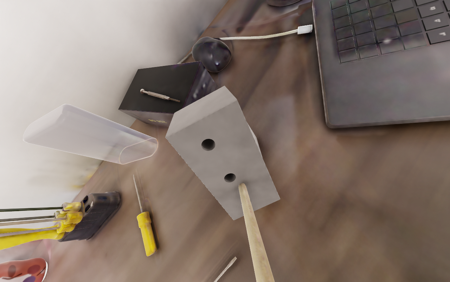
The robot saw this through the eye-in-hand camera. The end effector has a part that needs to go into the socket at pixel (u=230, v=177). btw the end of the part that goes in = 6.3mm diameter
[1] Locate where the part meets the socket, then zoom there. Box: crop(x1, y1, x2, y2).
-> crop(180, 140, 280, 240)
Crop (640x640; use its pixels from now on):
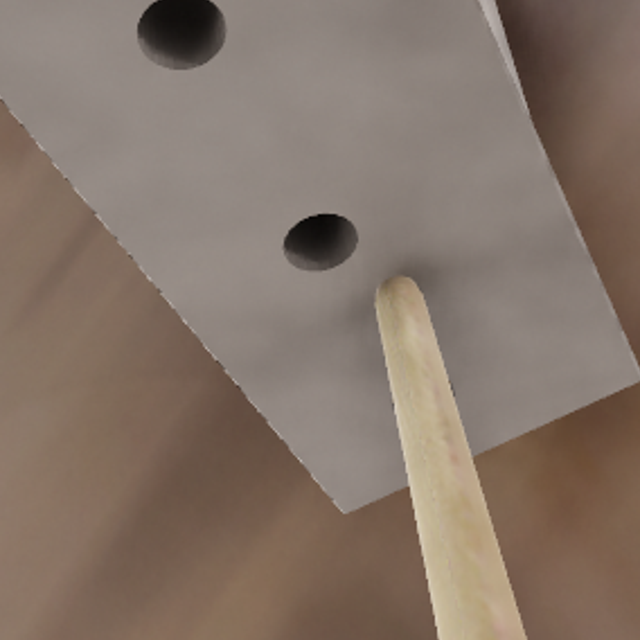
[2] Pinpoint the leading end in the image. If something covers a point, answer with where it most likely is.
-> [395, 285]
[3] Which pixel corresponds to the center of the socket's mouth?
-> [320, 243]
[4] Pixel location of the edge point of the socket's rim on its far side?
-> [329, 269]
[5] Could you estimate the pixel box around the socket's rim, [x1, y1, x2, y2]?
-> [283, 213, 358, 271]
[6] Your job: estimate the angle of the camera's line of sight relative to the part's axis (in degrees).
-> 47
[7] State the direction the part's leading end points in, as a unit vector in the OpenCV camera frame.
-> [-0.09, -0.50, 0.86]
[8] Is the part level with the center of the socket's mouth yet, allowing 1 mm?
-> yes
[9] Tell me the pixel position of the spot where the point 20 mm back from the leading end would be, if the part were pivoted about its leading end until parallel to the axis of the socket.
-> [448, 437]
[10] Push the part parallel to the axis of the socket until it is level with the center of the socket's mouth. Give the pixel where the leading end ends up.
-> [394, 282]
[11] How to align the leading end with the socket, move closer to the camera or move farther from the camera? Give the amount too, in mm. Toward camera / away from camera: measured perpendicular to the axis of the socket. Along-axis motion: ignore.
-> 9.3 mm closer
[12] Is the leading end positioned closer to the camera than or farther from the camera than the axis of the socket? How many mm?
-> 9.3 mm farther
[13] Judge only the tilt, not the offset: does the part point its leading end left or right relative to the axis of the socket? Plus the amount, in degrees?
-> 4° right
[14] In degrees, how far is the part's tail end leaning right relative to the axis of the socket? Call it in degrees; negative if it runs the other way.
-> -4
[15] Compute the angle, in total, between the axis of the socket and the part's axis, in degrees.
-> 4
